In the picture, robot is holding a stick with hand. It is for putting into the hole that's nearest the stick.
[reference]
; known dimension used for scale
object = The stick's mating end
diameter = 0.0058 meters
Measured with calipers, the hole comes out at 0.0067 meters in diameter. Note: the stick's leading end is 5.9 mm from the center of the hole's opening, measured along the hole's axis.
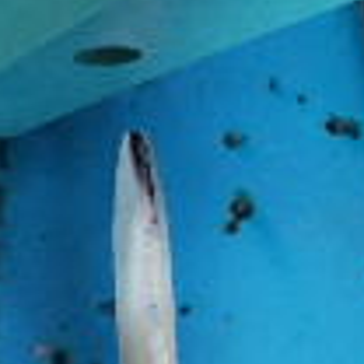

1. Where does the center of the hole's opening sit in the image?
[107, 56]

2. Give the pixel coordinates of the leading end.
[134, 131]

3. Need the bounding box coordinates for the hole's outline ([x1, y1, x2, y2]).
[72, 46, 142, 65]

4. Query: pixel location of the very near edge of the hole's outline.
[106, 46]

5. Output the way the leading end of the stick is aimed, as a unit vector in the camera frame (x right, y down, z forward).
[-0.06, -0.99, -0.10]

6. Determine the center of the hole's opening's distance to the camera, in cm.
7.4 cm

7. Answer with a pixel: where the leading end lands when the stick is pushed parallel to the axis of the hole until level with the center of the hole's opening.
[131, 77]

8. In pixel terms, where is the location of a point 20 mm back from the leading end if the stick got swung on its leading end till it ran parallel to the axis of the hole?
[145, 322]

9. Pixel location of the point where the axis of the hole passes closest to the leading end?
[111, 116]

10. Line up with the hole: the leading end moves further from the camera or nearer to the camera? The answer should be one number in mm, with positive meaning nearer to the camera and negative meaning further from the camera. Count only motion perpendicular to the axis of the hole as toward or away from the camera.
8.8

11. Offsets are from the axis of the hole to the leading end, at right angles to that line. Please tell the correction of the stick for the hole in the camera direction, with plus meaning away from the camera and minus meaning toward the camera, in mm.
-8.8 mm
